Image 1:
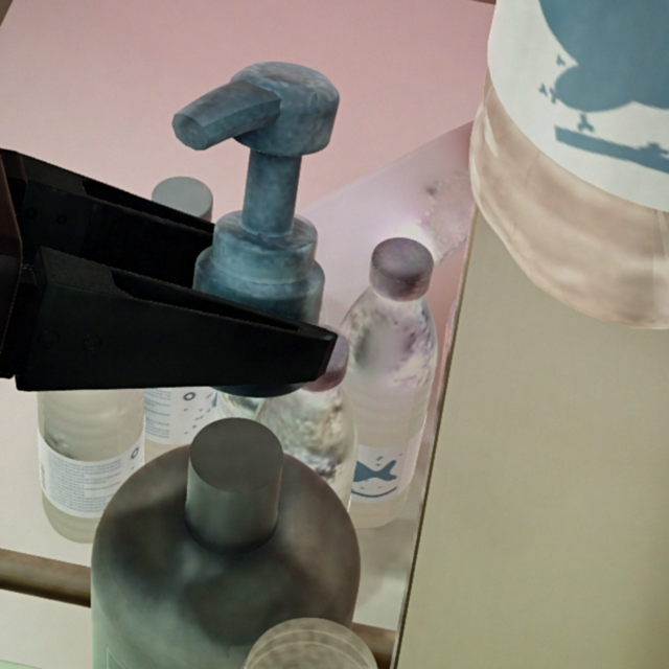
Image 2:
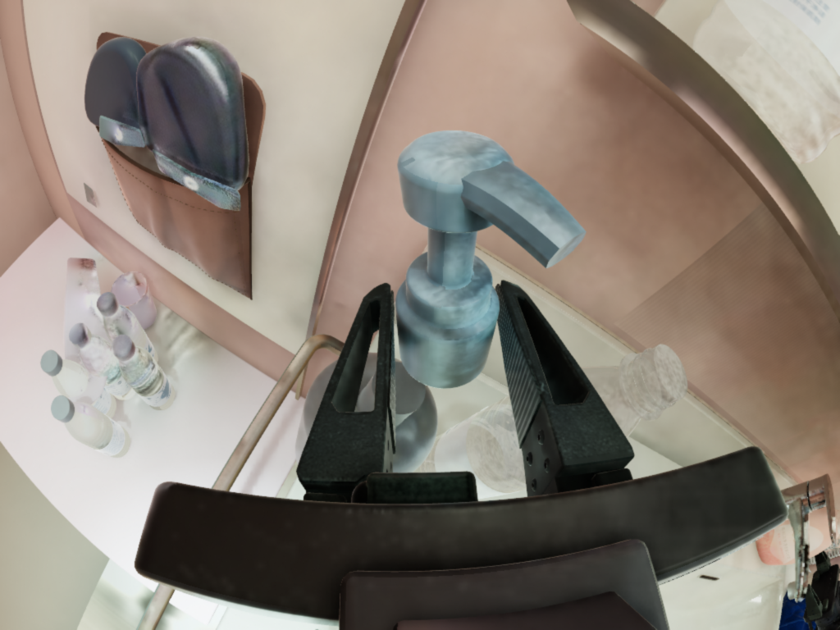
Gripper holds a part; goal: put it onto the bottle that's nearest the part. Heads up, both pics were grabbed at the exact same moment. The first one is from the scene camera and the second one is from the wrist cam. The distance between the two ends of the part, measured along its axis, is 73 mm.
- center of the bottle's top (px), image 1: (236, 454)
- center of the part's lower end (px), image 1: (247, 367)
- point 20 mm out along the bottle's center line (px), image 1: (241, 405)
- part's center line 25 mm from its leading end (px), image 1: (260, 271)
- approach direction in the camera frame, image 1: [-0.10, 0.65, 0.75]
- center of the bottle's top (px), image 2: (399, 387)
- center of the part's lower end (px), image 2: (443, 350)
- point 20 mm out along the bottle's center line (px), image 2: (415, 369)
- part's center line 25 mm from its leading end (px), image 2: (447, 301)
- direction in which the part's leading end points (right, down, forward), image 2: [0.01, 0.63, 0.77]
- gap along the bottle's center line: 38.6 mm
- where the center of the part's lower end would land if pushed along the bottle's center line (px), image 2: (407, 388)
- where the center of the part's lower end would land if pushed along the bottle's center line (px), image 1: (238, 465)
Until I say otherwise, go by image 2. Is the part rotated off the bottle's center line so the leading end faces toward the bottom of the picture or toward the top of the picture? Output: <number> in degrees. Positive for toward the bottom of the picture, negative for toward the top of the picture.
+7
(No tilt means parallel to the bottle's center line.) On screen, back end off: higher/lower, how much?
Higher, 7°
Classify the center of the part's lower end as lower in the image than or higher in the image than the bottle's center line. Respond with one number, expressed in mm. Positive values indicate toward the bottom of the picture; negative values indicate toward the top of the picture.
+0.2
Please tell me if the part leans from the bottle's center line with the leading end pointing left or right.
right
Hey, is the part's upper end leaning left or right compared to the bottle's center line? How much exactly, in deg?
21° left
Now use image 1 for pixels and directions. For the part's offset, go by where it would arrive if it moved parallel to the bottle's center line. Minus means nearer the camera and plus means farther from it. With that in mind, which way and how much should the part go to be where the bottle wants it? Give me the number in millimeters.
+3.5 mm
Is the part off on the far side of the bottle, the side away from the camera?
No
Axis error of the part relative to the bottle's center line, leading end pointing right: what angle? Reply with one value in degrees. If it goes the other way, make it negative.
-2
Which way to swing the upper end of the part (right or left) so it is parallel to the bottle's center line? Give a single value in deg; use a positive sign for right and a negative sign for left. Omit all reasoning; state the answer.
-2
